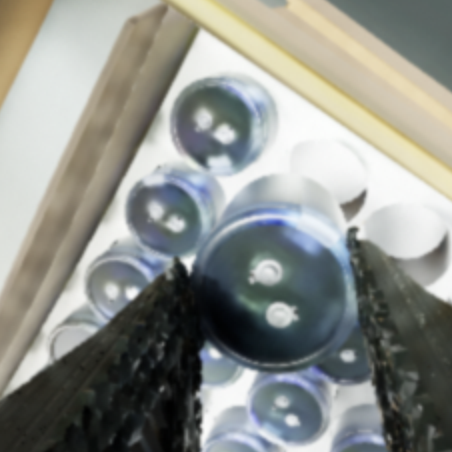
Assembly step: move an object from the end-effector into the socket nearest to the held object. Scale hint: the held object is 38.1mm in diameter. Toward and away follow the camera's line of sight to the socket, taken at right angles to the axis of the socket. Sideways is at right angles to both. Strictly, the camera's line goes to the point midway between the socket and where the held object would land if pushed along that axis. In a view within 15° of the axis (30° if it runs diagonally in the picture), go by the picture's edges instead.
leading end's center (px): x=283, y=233
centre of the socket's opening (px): x=319, y=186
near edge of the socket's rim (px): x=342, y=145
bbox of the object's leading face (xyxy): [221, 172, 346, 292]
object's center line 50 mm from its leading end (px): x=274, y=295
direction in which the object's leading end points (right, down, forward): [0.05, -0.19, 0.98]
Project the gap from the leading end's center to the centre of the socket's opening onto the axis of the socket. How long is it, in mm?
Can't tell exactly from this far: probably 59 to 82 mm. A closer look would help.
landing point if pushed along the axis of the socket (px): x=315, y=178
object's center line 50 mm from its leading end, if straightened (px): x=235, y=317
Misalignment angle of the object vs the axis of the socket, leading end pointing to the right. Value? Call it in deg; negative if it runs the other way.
-5.8
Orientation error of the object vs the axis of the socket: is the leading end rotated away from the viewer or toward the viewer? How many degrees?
away, 10.5°
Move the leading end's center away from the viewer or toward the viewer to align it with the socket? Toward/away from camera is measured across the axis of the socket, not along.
away
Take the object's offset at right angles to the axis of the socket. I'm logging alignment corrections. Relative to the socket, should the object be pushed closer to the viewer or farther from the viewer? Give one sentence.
It should be pushed farther from the viewer.
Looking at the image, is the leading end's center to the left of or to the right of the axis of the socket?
left
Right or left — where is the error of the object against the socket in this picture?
Left
